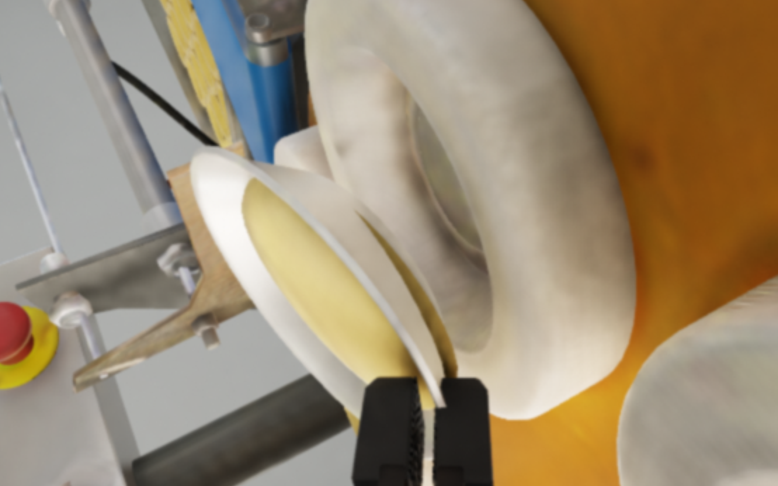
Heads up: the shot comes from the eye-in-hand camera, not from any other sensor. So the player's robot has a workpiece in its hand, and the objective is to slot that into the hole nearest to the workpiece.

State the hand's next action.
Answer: Swing the workpiece's tail end 15° up in the image and 8° away from the camera, pivoting on its leading end. Move the workpiece 8 mm up in the image and 6 mm away from the camera. Then guide it straight in.
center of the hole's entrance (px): (402, 205)
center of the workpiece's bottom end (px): (361, 266)
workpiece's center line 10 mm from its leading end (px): (325, 296)
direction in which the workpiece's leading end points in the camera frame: [0.71, -0.56, 0.41]
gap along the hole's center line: 15 mm
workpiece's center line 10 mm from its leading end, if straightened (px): (317, 285)
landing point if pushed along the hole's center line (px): (425, 238)
